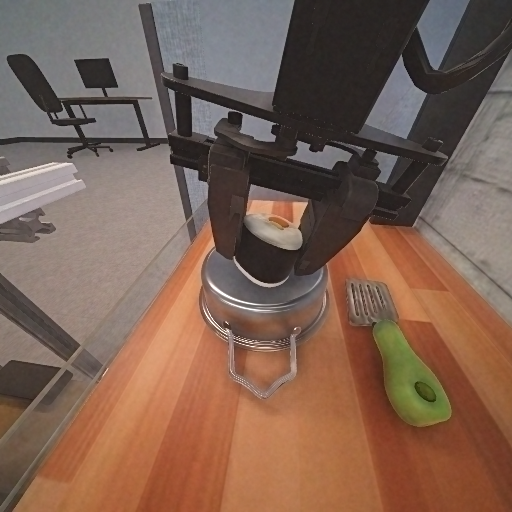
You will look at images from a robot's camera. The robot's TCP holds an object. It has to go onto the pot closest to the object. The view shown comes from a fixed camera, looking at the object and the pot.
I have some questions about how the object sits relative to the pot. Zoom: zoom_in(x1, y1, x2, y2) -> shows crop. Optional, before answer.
zoom_in(130, 210, 410, 490)
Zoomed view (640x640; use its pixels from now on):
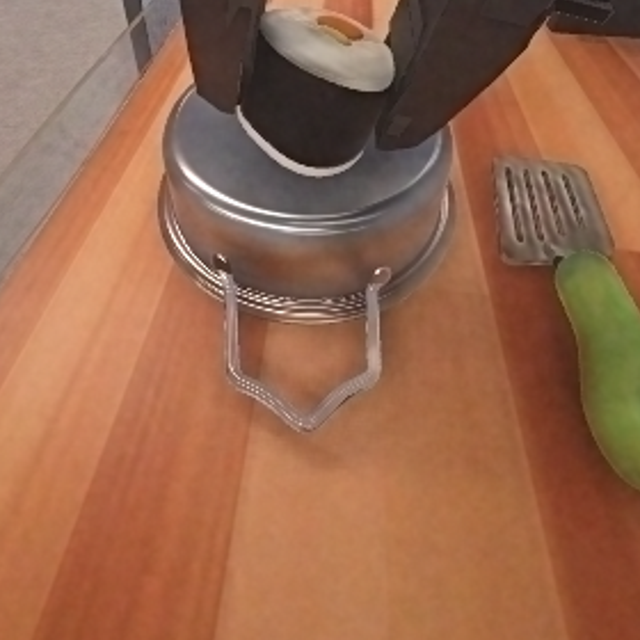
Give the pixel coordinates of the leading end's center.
(301, 125)
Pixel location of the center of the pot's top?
(306, 112)
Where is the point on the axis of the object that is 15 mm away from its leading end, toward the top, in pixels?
(317, 77)
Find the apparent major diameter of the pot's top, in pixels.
281
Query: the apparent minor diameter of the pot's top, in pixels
181
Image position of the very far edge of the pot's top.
(306, 42)
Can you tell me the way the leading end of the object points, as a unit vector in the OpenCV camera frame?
[-0.24, 0.79, 0.56]
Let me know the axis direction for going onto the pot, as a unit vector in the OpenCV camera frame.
[0.01, 0.79, 0.62]
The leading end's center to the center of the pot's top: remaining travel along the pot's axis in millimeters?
8.9 mm
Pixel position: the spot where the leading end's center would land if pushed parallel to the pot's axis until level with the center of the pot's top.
(301, 149)
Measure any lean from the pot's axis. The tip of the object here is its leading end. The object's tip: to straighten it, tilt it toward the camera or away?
Away, by 4°.
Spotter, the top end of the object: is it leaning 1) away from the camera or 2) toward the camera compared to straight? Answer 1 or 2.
1
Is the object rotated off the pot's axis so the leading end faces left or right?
Left
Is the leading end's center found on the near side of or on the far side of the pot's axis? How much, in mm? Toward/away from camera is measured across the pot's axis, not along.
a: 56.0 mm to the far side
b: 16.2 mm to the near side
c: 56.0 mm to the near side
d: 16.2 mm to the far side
b
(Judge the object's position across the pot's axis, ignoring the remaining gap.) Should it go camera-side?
No.
